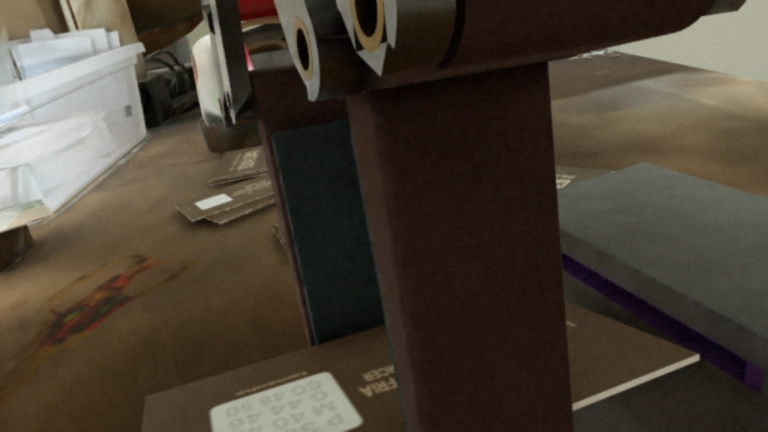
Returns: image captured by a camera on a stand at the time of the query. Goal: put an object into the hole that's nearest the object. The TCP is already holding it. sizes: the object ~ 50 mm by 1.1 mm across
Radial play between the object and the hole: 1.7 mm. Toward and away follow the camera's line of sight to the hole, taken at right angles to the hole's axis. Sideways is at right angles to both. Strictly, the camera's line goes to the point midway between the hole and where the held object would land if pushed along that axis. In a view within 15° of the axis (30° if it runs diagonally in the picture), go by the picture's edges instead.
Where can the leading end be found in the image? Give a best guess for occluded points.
[592, 314]

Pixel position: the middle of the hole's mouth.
[628, 301]

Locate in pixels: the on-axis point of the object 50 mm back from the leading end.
[363, 391]

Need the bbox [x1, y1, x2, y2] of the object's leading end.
[521, 283, 699, 360]

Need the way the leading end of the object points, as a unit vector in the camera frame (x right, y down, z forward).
[0.92, -0.22, 0.32]

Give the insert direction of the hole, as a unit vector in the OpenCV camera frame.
[0.93, -0.27, 0.26]

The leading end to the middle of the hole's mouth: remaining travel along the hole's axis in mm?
8.9 mm

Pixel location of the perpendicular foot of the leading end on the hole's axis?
[592, 314]

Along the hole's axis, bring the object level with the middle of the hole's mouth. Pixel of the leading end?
[628, 300]

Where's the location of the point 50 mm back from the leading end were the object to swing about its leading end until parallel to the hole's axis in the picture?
[362, 400]

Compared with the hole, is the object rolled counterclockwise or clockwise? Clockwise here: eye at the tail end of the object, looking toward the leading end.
counterclockwise

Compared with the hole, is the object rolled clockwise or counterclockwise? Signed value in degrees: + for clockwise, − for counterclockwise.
-11

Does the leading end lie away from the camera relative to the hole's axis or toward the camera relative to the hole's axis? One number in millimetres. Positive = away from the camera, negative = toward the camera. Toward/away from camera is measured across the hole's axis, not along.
-0.1

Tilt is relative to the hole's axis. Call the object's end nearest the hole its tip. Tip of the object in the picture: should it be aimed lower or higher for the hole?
higher

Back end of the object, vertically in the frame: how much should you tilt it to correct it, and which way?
2°, down

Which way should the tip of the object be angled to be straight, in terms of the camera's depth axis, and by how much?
Toward the camera, 4°

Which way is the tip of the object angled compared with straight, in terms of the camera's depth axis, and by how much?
Away from the camera, 4°
